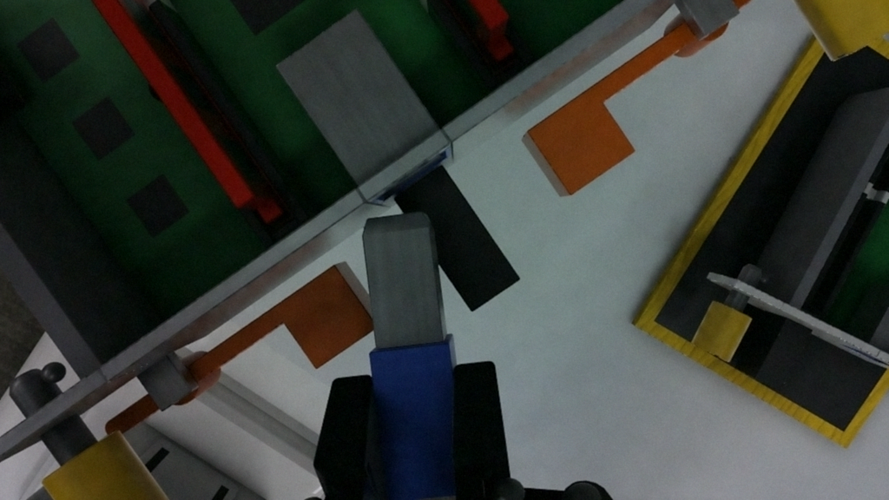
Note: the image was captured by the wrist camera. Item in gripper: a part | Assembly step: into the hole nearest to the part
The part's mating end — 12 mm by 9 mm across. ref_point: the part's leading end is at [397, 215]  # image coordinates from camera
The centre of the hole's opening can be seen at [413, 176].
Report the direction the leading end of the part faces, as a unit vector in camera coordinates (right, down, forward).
[-0.12, -0.99, 0.01]

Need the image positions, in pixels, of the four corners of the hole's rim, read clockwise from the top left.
[379, 196], [442, 153], [444, 159], [387, 198]

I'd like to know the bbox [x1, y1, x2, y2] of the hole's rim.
[379, 153, 444, 198]

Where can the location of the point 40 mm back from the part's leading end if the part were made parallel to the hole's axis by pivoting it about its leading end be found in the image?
[520, 396]

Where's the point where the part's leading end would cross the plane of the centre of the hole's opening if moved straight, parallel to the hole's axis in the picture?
[384, 196]

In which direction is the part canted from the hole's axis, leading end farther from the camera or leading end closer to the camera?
farther

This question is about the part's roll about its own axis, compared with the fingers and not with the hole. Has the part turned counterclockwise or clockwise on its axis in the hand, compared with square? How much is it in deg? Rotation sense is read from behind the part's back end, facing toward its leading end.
0°

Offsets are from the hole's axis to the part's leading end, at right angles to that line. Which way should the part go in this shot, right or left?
It should go right.

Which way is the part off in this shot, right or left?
It's off to the left.

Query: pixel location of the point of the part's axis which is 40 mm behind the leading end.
[424, 435]

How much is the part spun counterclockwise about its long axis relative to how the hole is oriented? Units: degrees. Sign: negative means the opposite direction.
1

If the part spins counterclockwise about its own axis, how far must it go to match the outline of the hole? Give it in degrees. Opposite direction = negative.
-1

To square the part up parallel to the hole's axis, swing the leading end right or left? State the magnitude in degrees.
left, 27°

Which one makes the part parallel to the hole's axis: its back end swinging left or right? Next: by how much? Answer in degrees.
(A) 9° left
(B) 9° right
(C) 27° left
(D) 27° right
D

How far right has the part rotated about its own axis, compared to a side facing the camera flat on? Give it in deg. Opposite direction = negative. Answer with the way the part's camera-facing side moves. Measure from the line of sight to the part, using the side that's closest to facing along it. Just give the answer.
-8
